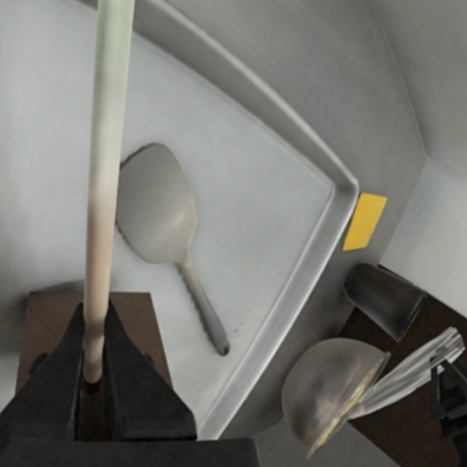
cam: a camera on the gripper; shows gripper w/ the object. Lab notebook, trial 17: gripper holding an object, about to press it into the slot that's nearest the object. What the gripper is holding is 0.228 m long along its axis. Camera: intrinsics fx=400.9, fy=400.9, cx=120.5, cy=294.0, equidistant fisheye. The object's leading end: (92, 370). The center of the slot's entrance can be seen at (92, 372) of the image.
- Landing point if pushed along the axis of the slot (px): (92, 372)
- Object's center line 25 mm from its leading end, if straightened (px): (94, 329)

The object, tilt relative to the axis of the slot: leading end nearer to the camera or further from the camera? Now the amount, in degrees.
7° further

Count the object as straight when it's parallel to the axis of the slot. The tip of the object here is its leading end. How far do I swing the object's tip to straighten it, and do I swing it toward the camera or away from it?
7°, toward the camera
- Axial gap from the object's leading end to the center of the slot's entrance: 1.3 mm
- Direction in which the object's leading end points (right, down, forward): [-0.08, 0.73, 0.68]

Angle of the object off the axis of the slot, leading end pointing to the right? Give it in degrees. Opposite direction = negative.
0
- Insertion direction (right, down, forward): [-0.07, 0.81, 0.58]
